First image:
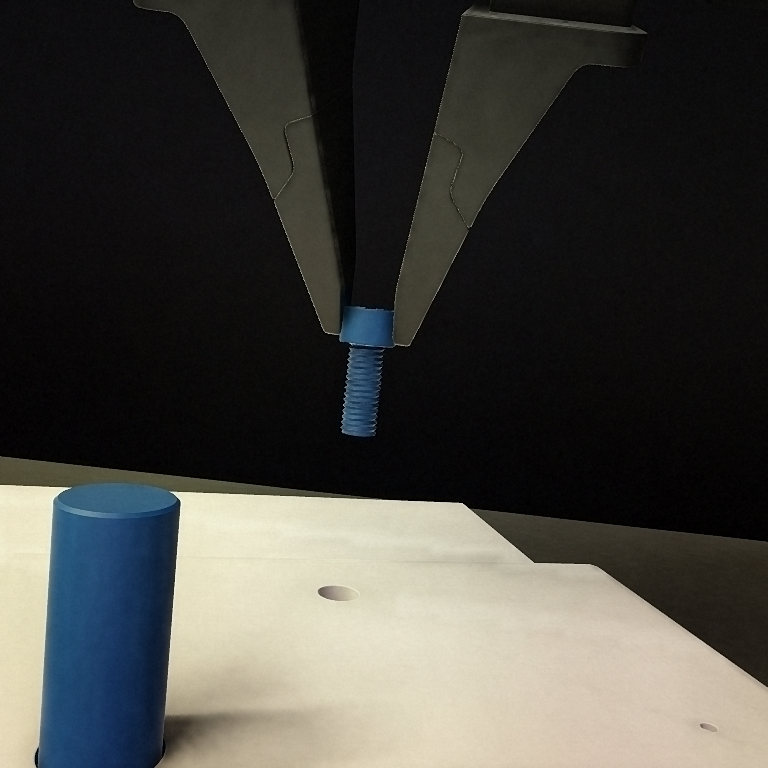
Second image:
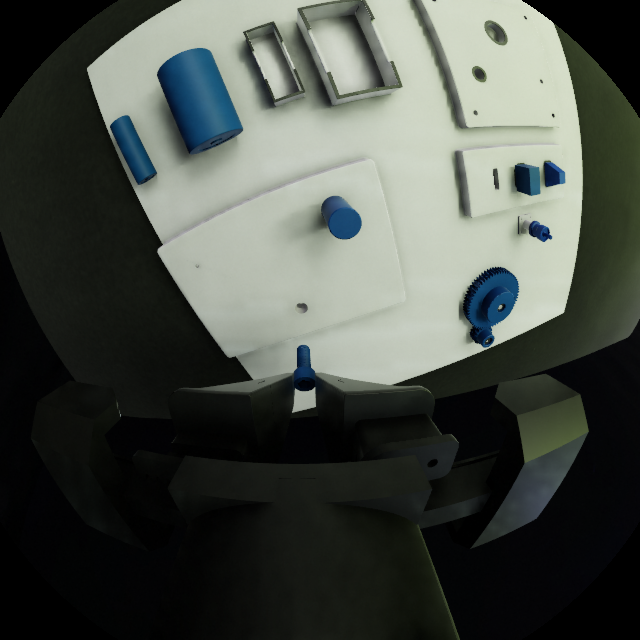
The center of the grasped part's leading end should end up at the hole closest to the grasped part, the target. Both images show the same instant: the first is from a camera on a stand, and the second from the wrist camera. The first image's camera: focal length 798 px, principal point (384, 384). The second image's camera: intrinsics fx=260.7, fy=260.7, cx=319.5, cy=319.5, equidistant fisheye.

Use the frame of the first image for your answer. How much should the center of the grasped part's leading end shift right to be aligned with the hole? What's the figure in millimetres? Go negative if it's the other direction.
-0.8
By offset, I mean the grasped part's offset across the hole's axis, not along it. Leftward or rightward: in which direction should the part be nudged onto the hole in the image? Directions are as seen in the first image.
Leftward
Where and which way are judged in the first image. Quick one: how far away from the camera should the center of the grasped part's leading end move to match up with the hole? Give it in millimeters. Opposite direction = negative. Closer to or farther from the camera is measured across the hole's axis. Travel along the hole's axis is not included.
-7.9
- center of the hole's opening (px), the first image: (338, 592)
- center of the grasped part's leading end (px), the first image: (357, 433)
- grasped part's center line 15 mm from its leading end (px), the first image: (364, 367)
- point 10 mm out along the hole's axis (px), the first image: (342, 548)
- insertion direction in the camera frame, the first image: [-0.10, 0.99, 0.10]
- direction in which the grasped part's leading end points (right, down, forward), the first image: [-0.11, 0.99, 0.10]
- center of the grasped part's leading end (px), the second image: (303, 349)
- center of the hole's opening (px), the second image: (301, 308)
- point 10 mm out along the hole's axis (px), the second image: (301, 316)
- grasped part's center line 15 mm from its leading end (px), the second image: (304, 366)
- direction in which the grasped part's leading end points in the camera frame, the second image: [-0.07, -0.59, 0.81]
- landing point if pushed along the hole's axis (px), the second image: (301, 317)
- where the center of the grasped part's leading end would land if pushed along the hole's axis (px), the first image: (343, 580)
